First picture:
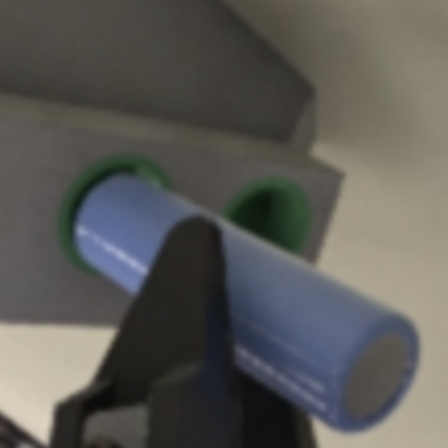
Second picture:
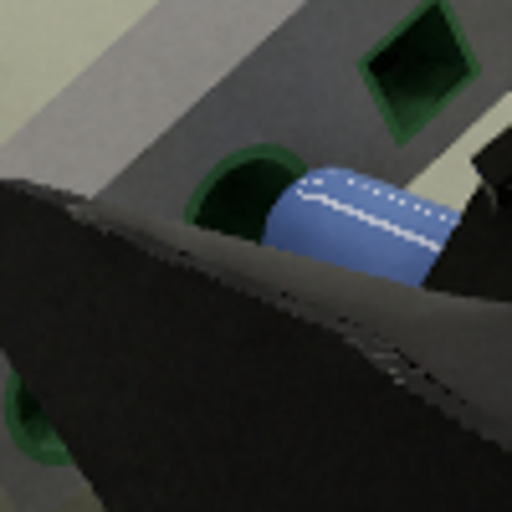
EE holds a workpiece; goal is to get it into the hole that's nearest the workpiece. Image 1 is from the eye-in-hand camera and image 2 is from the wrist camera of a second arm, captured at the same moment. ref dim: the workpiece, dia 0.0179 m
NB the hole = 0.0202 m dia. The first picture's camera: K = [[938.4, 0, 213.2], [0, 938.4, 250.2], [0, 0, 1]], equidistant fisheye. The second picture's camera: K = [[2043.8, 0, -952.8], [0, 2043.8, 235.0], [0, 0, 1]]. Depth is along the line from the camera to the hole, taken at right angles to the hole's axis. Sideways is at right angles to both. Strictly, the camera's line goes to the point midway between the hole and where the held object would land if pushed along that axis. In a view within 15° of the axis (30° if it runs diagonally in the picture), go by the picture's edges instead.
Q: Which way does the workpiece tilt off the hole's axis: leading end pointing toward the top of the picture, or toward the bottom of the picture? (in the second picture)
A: Up
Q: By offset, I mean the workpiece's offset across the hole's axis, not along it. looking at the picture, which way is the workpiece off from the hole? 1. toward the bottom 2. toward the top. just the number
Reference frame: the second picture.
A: 2
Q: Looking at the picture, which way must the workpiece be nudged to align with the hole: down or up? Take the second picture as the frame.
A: Down
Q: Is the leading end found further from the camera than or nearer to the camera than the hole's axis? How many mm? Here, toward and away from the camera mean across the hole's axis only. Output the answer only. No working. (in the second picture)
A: 3.4 mm further
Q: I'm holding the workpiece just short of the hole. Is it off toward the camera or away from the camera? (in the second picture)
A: It's off away from the camera.
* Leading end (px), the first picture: (115, 221)
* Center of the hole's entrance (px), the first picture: (118, 216)
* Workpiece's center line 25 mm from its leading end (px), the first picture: (198, 270)
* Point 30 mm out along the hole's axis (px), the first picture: (198, 280)
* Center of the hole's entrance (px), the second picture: (248, 226)
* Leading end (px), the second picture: (311, 223)
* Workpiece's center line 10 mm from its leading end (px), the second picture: (368, 247)
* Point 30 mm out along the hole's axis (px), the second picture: (432, 280)
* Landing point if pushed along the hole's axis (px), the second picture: (272, 212)
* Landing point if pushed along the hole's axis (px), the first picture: (99, 208)
